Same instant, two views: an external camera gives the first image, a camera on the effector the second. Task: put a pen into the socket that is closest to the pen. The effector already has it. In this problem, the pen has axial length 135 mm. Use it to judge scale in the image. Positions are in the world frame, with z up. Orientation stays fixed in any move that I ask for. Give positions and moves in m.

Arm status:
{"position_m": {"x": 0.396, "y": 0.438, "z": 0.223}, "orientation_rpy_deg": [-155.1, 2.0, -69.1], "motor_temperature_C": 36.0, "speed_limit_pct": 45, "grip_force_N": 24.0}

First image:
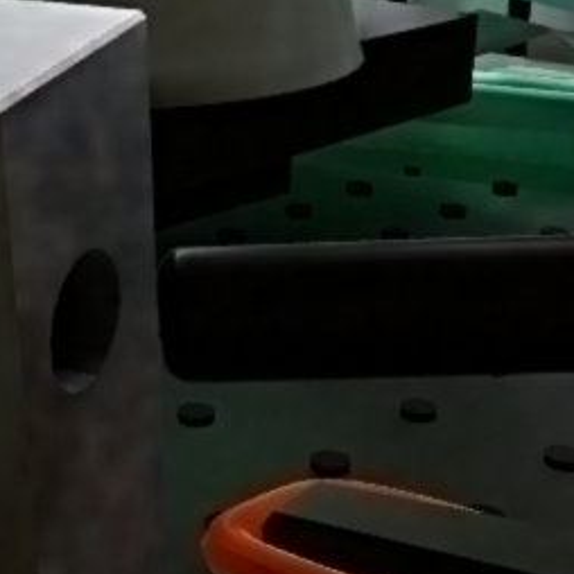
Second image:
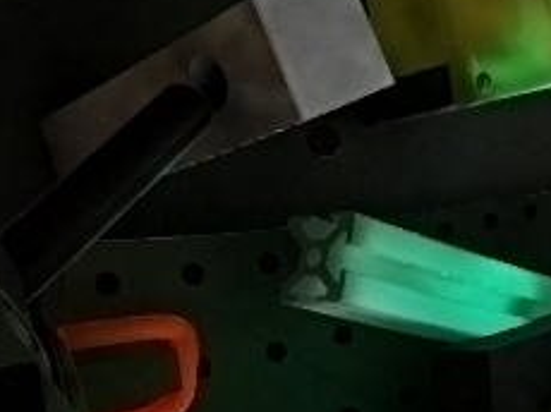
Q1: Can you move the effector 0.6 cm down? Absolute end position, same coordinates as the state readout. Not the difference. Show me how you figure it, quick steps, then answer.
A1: Now at {"x": 0.396, "y": 0.438, "z": 0.223}
Move by {"x": 0.000, "y": 0.000, "z": -0.006}
x: 0.396 + 0.000 = 0.396
y: 0.438 + 0.000 = 0.438
z: 0.223 - 0.006 = 0.217
Answer: {"x": 0.396, "y": 0.438, "z": 0.217}
